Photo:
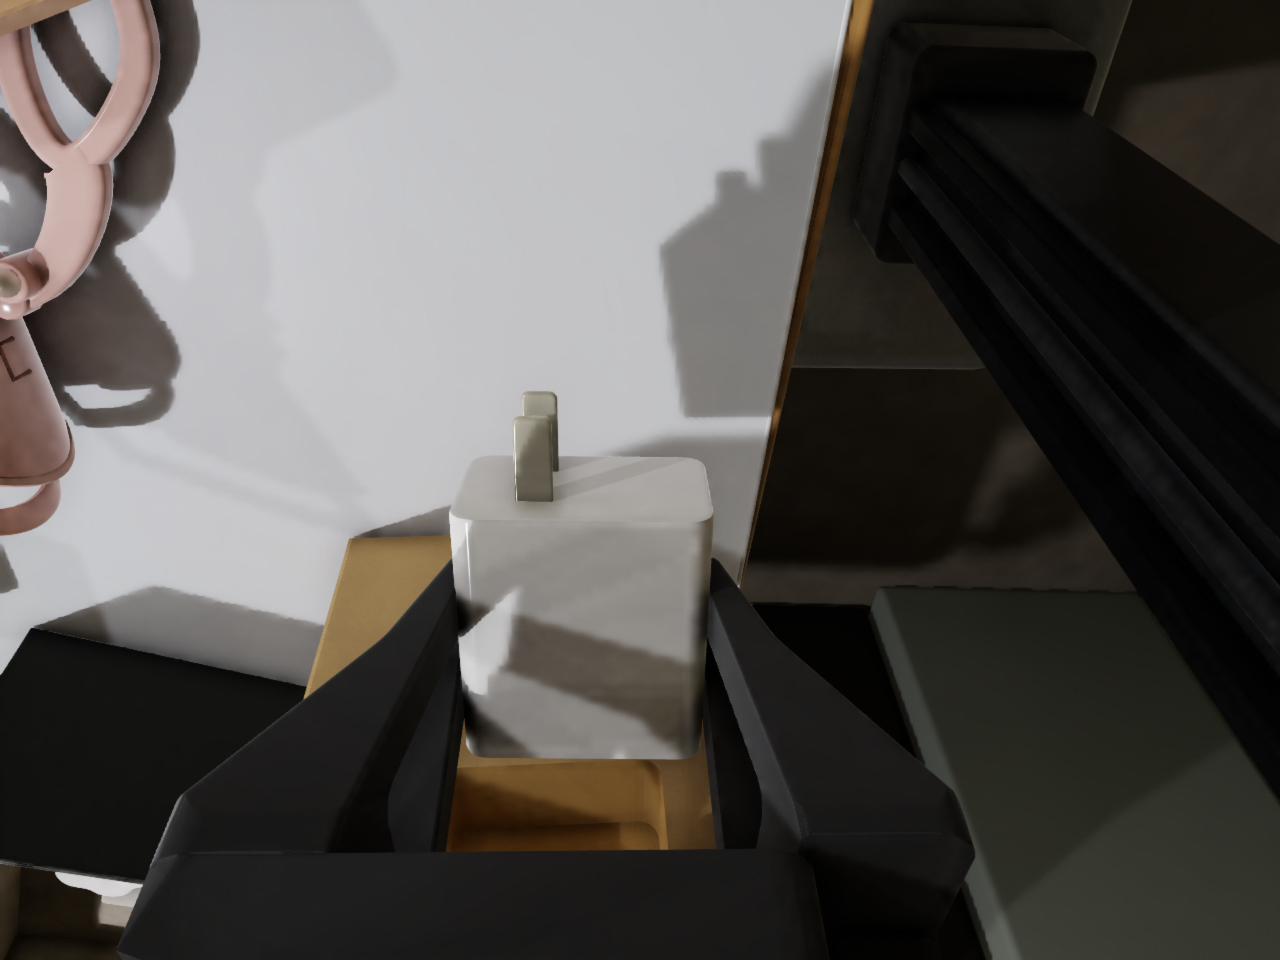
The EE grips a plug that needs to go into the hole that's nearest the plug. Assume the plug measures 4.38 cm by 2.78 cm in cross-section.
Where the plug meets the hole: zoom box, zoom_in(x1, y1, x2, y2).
zoom_in(370, 250, 1080, 960)
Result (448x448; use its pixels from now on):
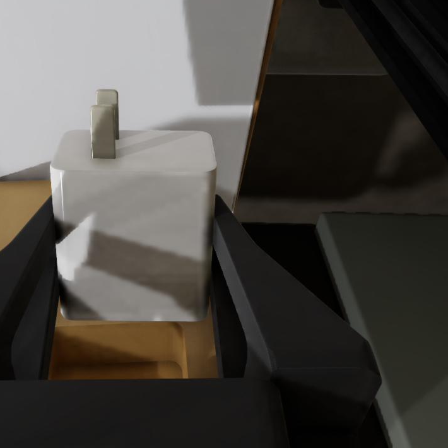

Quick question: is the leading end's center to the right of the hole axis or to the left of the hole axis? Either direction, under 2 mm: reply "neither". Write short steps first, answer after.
Leading end at [136, 291], hole at [113, 365]
Gap along the axis ≈ 22.3 mm
Pushed straight in, it lands at [138, 333]
Its miss has a component of 27.1 px to the right
Scale that way ≈ 3.06 px/mm
Offset = 27.1 / 3.06 = 8.9 mm
Answer: Right

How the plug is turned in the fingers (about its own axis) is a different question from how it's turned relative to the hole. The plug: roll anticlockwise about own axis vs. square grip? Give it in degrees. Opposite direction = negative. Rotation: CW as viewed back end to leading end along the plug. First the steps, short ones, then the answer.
Across its leading end, its midline runs from [66, 291] to [206, 292]
Square in the fingers, that would run from [65, 292] to [206, 291]
So it's rolled about 2° clockwise
Answer: -2

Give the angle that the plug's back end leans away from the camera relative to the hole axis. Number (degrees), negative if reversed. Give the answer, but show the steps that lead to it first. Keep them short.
If it were straight, the plug would be seen about 38° from end-on
It's seen about 52° from end-on
Its back end leans 52 - 38 = 14° further from the camera, so its leading end points nearer to the camera
Answer: 14

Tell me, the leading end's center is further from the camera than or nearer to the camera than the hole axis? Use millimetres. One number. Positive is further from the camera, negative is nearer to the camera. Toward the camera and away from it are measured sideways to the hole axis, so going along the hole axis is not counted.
10.9

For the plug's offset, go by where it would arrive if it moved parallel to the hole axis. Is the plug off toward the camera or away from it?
away

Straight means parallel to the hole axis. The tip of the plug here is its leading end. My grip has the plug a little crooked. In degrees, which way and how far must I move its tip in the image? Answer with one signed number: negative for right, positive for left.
-2°

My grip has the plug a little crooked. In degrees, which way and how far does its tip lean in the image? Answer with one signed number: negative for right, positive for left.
2°

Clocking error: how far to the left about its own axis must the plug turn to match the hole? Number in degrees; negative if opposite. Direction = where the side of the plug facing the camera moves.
-3

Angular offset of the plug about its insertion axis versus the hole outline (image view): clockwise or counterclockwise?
clockwise
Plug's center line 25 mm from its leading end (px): [136, 223]
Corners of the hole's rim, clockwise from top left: [44, 327], [183, 320], [191, 409], [32, 418]
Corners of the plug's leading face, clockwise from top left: [72, 264], [203, 266], [209, 323], [58, 321]
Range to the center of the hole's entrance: 19.8 cm
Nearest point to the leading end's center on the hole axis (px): [109, 324]
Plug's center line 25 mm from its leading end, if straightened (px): [134, 236]
